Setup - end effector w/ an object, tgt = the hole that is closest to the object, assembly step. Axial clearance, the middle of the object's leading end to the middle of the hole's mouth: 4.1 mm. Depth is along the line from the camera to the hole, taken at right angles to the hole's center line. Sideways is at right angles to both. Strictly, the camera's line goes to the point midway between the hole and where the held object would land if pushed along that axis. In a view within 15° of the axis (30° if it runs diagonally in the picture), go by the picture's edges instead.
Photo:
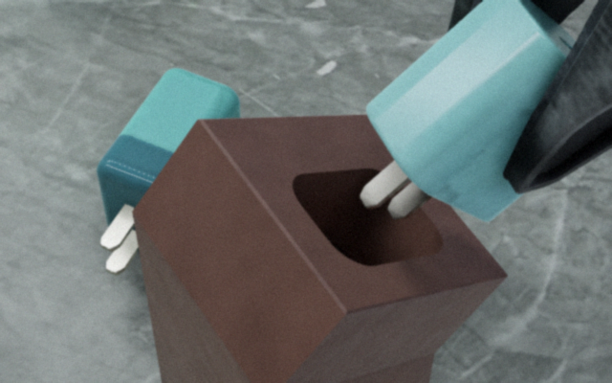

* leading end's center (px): (377, 209)
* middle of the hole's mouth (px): (370, 214)
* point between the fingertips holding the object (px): (520, 126)
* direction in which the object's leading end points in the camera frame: [-0.71, 0.63, 0.31]
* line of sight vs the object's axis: 73.7°
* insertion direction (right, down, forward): [-0.55, 0.68, 0.49]
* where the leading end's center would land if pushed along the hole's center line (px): (368, 221)
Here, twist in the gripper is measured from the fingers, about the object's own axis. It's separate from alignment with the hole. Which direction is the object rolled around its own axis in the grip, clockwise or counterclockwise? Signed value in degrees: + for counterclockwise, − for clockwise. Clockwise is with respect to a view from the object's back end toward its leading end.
-1.8
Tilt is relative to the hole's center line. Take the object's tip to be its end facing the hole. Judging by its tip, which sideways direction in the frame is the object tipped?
Left
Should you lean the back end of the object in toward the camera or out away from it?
toward
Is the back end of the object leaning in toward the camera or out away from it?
away
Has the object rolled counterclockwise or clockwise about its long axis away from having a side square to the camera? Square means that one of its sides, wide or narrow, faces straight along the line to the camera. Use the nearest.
clockwise
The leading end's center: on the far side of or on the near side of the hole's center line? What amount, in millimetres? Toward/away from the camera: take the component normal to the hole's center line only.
3.3 mm to the near side
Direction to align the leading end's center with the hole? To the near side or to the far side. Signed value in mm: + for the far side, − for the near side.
3.3
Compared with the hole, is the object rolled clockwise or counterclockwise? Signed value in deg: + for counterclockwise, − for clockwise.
-10.7
